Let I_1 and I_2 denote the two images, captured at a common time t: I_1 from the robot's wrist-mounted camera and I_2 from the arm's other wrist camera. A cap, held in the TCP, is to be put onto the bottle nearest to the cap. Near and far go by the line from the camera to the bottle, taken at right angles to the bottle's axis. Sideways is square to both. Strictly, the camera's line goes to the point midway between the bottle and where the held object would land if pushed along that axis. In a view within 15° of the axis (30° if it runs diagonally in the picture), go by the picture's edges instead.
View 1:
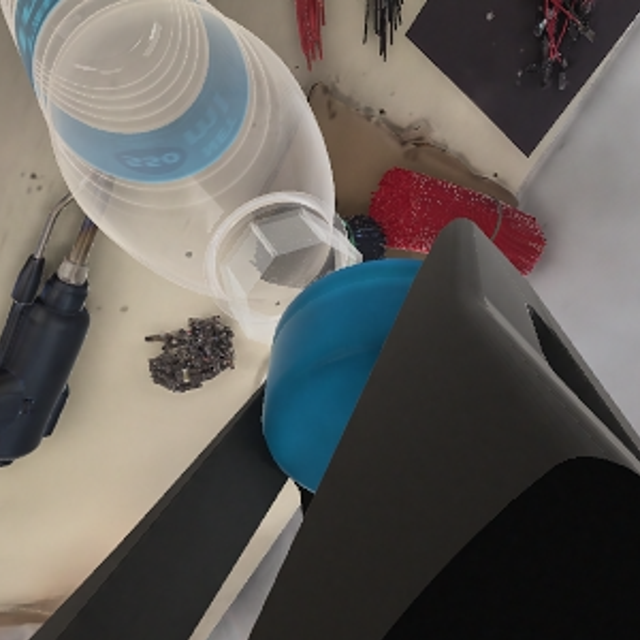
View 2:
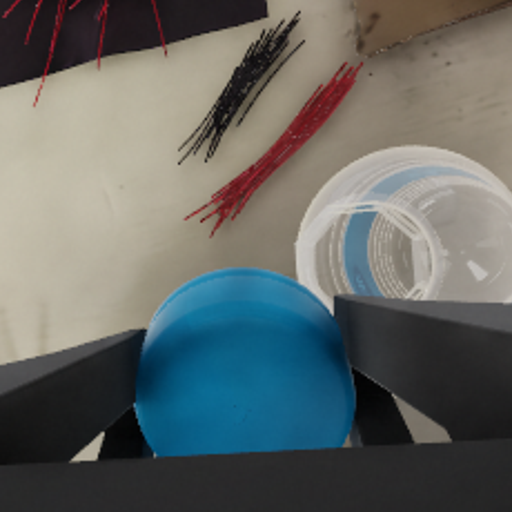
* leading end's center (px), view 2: (243, 360)
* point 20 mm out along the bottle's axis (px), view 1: (353, 360)
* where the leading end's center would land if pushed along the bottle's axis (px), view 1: (286, 222)
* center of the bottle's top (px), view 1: (306, 297)
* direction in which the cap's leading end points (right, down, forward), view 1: [-0.06, -0.68, 0.73]
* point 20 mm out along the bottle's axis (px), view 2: (330, 268)
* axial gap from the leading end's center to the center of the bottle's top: 37.5 mm
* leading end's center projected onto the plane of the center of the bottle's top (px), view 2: (308, 332)
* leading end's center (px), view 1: (395, 356)
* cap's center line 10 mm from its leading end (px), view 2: (243, 392)

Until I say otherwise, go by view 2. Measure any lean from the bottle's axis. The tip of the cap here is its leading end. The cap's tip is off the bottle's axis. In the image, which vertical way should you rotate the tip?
Down

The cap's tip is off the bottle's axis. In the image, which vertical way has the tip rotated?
Up
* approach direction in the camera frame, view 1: [-0.53, -0.60, 0.60]
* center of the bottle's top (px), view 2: (356, 264)

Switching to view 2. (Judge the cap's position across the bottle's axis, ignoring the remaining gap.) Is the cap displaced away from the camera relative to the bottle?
Yes

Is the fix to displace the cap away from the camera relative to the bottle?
No

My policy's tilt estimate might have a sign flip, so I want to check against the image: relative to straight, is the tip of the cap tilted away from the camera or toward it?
The tip is tilted away from the camera.

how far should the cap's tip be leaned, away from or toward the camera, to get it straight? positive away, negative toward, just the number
-14.4°
